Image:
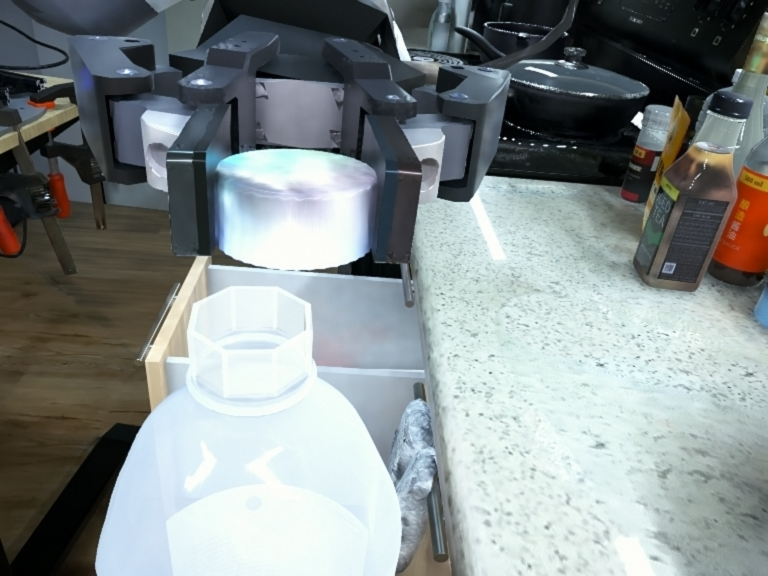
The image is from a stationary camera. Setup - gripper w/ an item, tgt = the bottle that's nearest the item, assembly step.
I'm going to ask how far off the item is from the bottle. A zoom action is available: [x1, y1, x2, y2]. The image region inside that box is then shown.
[120, 80, 460, 420]
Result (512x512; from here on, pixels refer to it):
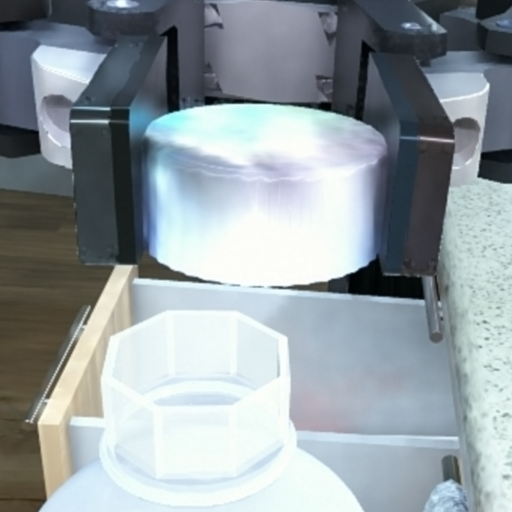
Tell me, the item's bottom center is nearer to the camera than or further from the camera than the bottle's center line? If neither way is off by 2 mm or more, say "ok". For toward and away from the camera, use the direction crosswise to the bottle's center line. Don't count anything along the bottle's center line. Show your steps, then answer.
Bottom at [264, 236], bottle at [198, 357]
Gap along the axis ≈ 18.6 mm
Pushed straight on, it lands at [261, 345]
Its miss has a component of 11.2 px further from the camera
Scale that way ≈ 3.7 px/mm
Offset = 11.2 / 3.7 = 3.0 mm
So: Further
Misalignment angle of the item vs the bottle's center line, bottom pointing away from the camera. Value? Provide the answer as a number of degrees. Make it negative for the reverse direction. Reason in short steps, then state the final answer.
Bottom at [264, 236]
10 mm back along its center line: [265, 169]
If it were straight, that would be at [266, 171]
The difference has a component of 2.1 px further from the camera
At about 2.86 px/mm, that's 2.1 / 2.86 = 0.7 mm
Its back end leans asin(0.7 / 10) = 4° that way, so its bottom points nearer to the camera
So: -4
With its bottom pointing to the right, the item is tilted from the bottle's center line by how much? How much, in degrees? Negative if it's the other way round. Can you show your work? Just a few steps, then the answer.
Bottom at [264, 236]
10 mm back along its center line: [265, 169]
If it were straight, that would be at [266, 171]
The difference has a component of 0.4 px to the left
At about 7.37 px/mm, that's 0.4 / 7.37 = 0.1 mm
Its back end leans asin(0.1 / 10) = 1° that way, so its bottom points to the right
So: 1
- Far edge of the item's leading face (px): [261, 195]
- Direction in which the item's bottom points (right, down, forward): [-0.08, 0.89, 0.45]
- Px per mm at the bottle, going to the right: 6.9
